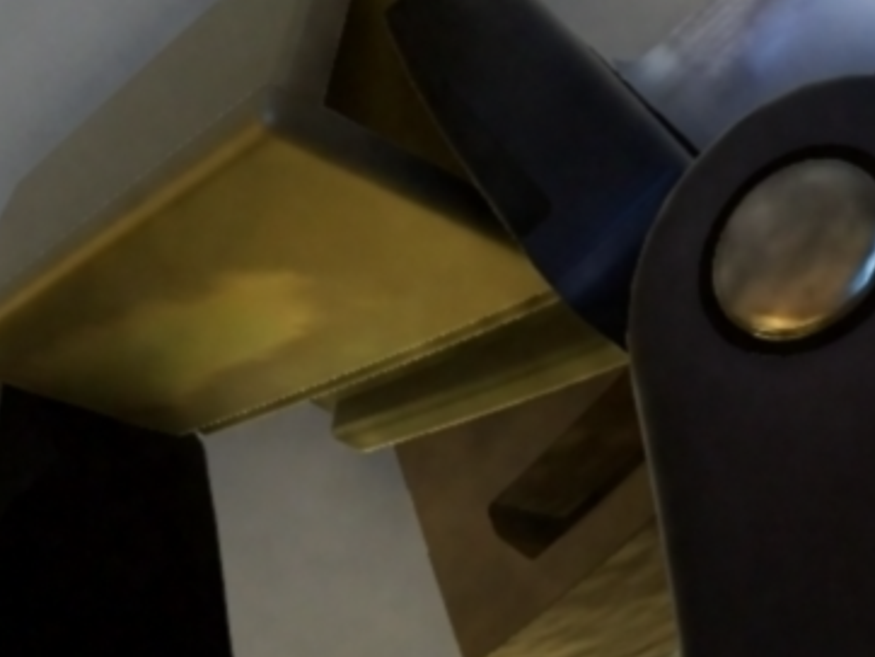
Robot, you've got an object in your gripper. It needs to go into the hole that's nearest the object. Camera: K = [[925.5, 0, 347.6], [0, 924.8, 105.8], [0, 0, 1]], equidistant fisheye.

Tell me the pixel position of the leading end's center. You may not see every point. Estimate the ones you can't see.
(513, 371)
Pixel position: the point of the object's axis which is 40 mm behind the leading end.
(146, 116)
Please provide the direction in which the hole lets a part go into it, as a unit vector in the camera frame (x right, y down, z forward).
[0.80, 0.42, 0.42]
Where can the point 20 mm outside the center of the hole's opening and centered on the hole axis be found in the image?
(498, 360)
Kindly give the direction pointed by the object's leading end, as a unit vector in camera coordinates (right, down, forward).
[0.72, 0.57, 0.39]
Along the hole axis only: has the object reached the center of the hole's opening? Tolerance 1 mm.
no
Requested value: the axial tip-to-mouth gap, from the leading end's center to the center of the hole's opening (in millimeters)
17.7 mm
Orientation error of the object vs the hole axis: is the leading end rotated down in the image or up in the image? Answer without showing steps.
down
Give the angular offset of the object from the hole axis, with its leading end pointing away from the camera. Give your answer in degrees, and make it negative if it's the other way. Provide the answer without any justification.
1
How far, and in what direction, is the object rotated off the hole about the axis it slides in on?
24 degrees clockwise
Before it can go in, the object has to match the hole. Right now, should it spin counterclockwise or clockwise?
counterclockwise
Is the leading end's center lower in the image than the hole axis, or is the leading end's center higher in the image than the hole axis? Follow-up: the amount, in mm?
lower, 0.5 mm
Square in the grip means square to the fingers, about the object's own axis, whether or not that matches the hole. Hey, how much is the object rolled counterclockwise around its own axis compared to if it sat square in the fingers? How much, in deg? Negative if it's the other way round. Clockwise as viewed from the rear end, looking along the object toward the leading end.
-25
